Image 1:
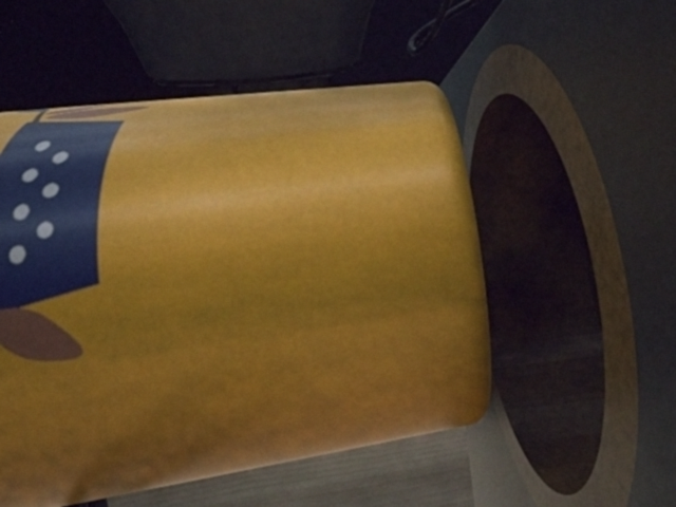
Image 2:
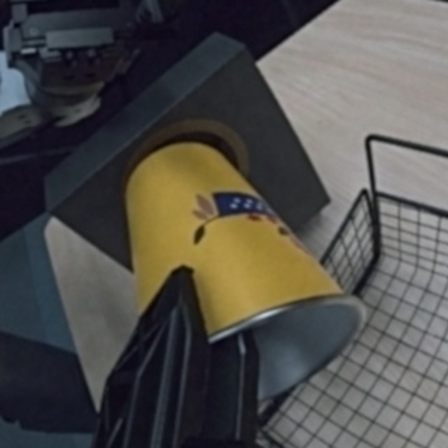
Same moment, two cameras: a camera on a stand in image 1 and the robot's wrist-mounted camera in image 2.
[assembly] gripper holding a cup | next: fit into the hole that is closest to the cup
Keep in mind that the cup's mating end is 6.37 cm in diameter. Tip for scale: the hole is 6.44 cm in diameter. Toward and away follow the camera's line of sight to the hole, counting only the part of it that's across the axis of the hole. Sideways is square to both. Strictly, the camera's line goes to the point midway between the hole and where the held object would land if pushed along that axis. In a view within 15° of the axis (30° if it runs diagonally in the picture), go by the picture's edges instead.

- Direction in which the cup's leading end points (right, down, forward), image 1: [0.98, -0.14, -0.12]

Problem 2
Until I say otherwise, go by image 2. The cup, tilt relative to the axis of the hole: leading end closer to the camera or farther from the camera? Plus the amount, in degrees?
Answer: Closer, 2°

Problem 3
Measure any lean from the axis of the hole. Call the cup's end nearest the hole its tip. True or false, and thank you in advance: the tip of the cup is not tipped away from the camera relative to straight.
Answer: True
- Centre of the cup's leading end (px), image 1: [460, 250]
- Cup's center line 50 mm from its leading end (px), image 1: [193, 286]
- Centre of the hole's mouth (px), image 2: [188, 182]
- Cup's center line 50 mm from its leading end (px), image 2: [208, 252]

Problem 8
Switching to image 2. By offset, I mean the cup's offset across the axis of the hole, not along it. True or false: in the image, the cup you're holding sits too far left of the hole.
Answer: True

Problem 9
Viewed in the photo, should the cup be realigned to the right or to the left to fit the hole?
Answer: Right
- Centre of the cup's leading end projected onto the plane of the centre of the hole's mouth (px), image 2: [174, 180]

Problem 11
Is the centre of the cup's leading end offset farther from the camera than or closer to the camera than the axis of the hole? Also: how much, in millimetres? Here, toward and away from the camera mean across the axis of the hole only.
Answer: Closer, 6 mm
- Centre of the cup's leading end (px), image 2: [178, 187]
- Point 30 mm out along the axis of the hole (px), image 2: [208, 212]

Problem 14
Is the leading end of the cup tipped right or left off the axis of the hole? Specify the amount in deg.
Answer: Right, 5°

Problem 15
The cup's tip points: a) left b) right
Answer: b
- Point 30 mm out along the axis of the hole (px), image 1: [339, 311]
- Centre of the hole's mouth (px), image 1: [515, 289]
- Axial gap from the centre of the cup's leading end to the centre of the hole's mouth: 7 mm
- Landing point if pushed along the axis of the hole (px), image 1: [502, 244]

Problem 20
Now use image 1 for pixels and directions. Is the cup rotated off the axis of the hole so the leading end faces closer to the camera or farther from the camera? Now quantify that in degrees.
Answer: Closer, 5°

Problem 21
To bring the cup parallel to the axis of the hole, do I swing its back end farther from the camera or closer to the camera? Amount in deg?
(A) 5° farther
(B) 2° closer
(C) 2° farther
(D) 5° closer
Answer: D
